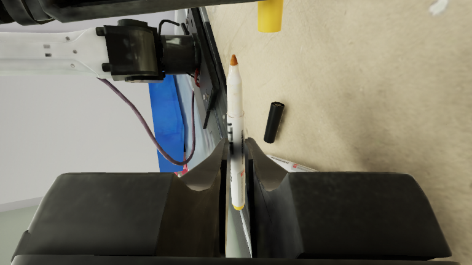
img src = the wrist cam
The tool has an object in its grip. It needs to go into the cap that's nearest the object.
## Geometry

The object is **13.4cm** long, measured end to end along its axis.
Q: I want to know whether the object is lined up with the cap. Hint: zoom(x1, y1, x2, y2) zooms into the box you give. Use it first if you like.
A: zoom(130, 0, 290, 160)
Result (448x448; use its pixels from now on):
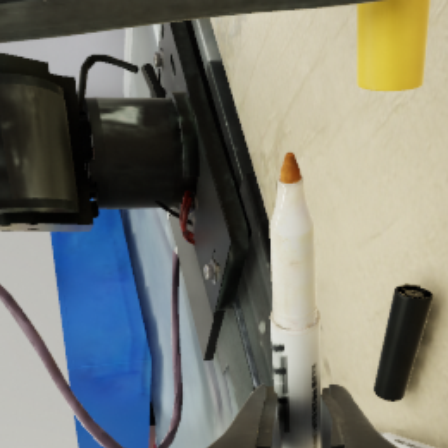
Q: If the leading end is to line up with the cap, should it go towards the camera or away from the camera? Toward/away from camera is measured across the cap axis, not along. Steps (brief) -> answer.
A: Leading end at x=289, y=152, cap at x=389, y=84
Gap along the axis ≈ 8.3 mm
Pushed straight in, it lands at x=287, y=99
Its miss has a component of 11.7 px towards the camera
Scale that way ≈ 1.31 px/mm
Offset = 11.7 / 1.31 = 8.9 mm
So: away
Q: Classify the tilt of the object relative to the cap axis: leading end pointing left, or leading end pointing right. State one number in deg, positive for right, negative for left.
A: +1
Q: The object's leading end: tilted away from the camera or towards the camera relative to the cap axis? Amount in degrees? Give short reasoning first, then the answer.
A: Leading end at x=289, y=152
50 mm back along its center line: x=297, y=374
If it were straight, that would be at x=299, y=400
The difference has a component of 22.9 px away from the camera
At about 2.78 px/mm, that's 22.9 / 2.78 = 8.2 mm
Its rear end leans asin(8.2 / 50) = 9° that way, so its leading end points towards the camera
So: 9 degrees towards
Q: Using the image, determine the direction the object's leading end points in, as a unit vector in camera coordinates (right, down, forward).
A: [-0.02, -0.73, -0.69]
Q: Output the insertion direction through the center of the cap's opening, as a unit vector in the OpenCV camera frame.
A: [-0.04, -0.83, -0.56]
